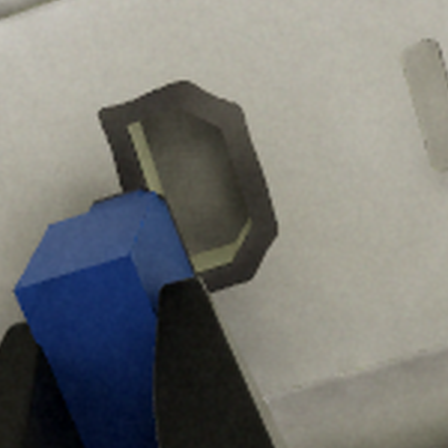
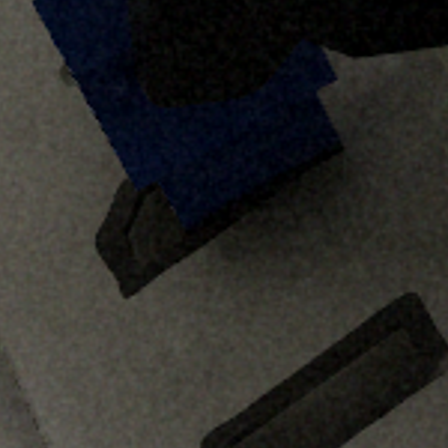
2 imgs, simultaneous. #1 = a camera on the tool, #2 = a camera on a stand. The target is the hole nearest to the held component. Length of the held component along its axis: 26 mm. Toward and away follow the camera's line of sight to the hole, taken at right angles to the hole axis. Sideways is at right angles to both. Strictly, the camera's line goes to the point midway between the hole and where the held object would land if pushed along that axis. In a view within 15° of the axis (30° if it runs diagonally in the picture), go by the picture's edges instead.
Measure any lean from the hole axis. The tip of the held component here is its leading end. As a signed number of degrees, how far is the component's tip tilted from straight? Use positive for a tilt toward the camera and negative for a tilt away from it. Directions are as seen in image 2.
-8°
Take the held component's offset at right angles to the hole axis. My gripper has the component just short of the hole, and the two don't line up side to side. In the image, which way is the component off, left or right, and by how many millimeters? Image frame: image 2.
Right, 4.4 mm
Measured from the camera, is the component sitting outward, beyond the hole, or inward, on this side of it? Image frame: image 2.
Inward
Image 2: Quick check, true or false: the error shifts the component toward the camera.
True
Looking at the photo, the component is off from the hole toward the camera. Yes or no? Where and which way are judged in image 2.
Yes
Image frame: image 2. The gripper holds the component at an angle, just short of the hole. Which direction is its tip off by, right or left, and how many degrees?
Left, 9 degrees
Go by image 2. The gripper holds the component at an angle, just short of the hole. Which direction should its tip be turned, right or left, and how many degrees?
Right, 9 degrees
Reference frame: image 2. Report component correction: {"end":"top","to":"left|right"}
{"end":"top","to":"left"}
